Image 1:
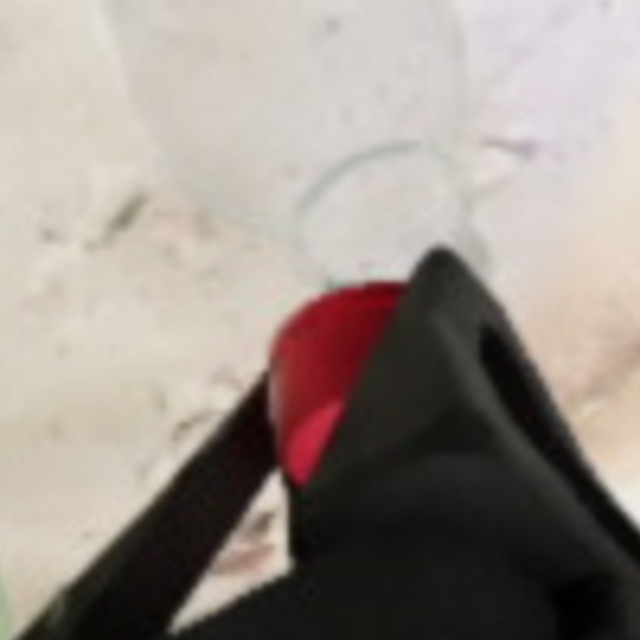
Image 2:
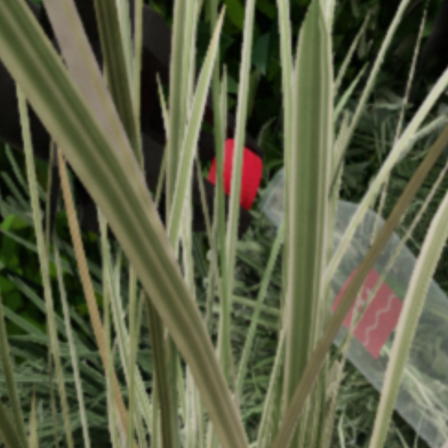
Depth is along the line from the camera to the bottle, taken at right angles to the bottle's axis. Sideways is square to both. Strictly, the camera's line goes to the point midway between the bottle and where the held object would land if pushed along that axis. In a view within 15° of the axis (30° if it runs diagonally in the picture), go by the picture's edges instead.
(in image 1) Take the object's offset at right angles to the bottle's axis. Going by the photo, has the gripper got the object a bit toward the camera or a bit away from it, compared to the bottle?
A bit toward the camera, 5 mm.

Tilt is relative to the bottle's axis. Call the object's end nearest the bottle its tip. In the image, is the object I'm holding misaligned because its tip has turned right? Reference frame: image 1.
Yes

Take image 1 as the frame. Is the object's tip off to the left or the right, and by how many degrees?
The right, 12.3°

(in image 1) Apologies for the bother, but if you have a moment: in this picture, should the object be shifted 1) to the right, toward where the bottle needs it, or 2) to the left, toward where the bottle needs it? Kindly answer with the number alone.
1

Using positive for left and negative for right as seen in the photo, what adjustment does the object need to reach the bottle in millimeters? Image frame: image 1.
-11 mm

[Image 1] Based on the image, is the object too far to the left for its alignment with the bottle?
Yes
